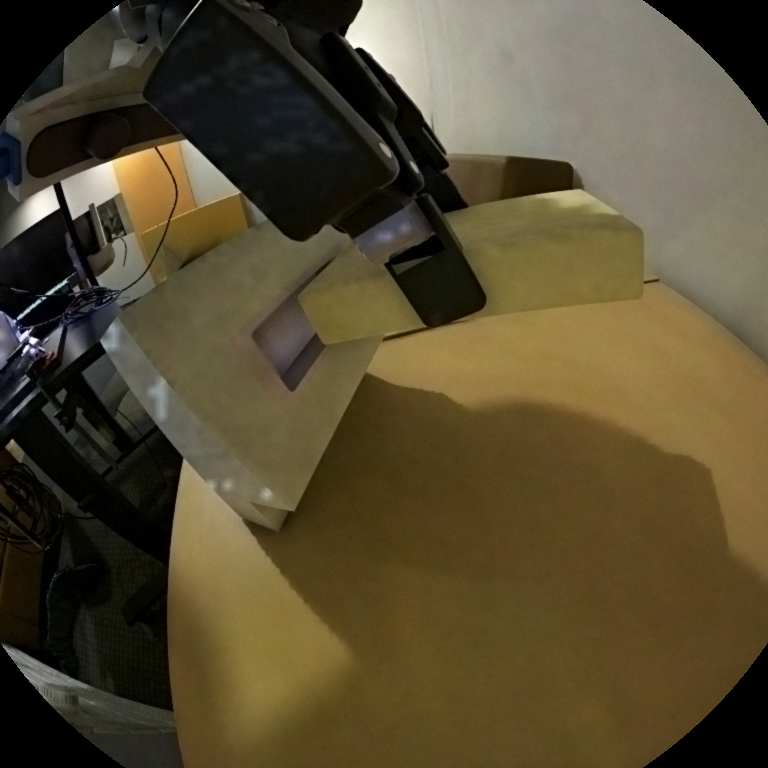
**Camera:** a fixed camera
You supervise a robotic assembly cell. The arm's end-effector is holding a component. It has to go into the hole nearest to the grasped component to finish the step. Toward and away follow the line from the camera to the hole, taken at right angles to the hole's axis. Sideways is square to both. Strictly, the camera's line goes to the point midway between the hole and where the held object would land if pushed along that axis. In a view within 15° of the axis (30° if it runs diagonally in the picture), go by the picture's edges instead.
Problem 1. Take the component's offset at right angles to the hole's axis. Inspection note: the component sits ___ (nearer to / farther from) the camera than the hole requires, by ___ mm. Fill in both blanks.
Farther from, 14 mm

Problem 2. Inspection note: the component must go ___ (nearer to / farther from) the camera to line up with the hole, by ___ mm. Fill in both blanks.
Nearer to, 14 mm

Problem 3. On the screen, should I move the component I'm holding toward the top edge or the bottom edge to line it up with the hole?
bottom

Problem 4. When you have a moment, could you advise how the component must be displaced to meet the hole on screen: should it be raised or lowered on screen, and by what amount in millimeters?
Lowered, 9 mm

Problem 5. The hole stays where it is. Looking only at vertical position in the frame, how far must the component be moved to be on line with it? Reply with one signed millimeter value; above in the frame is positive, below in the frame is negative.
-9 mm

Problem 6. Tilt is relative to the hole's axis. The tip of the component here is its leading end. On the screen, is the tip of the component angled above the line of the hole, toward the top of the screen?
Yes

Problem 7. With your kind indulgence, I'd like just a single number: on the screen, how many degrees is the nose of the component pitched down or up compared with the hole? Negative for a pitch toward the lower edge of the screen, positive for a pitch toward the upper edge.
+2.7°

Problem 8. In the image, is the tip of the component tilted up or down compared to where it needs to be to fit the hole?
up

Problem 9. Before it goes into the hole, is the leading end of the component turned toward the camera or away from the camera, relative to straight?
toward

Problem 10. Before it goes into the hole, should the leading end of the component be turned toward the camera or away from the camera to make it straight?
away
